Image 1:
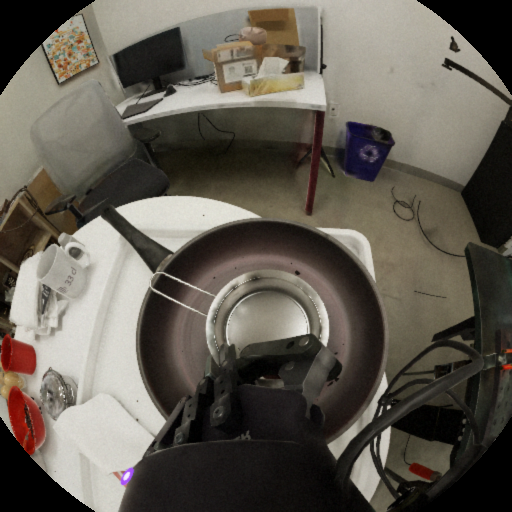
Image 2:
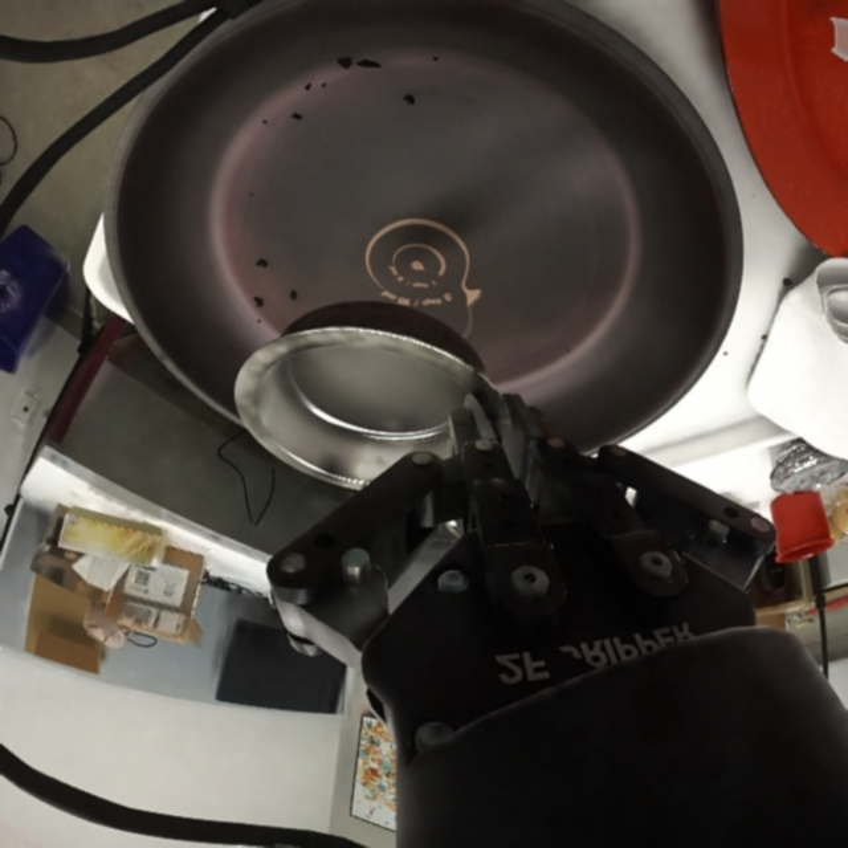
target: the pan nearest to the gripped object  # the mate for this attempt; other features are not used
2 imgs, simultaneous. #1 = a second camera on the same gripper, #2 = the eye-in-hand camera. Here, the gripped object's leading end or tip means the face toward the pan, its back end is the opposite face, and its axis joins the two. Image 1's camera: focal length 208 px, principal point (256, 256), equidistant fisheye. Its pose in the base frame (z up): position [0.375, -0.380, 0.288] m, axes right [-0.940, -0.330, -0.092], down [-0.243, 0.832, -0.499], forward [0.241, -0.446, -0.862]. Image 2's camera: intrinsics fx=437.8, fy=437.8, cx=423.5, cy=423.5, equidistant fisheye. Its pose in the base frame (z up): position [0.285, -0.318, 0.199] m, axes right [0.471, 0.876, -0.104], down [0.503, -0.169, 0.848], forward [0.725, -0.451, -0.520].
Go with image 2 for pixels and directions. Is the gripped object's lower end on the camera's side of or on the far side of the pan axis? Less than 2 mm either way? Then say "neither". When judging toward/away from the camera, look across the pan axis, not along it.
camera's side

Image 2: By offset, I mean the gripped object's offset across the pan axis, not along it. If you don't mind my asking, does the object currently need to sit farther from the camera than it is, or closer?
farther

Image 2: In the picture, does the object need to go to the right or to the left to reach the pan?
It needs to go to the right.

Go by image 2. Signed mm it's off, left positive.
7 mm

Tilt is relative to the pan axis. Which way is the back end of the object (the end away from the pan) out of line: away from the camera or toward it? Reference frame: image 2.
Toward it
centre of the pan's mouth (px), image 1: (256, 329)
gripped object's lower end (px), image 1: (267, 330)
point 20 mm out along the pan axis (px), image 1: (254, 325)
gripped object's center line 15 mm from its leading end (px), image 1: (267, 328)
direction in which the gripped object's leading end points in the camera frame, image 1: [0.06, 0.46, 0.89]
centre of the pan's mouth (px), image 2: (403, 339)
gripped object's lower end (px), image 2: (379, 379)
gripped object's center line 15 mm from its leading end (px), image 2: (373, 409)
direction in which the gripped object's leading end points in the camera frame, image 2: [0.10, -0.82, 0.57]
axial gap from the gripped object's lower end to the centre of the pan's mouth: 35 mm
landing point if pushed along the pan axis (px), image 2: (392, 316)
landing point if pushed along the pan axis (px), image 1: (268, 335)

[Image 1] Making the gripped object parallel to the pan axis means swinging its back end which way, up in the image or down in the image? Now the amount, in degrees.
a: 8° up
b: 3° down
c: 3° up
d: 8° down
c

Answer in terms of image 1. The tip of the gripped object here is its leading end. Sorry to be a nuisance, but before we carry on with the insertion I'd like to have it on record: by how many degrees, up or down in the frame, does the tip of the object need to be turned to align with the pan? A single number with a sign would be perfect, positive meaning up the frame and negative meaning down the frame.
-3°

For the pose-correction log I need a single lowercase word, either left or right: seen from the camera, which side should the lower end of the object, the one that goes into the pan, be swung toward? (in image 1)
right

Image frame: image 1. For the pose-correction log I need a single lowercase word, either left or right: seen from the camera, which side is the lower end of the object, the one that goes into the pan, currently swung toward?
left

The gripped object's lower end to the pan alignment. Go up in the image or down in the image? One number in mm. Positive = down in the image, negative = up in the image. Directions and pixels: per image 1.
-8

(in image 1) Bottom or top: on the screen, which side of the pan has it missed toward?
bottom
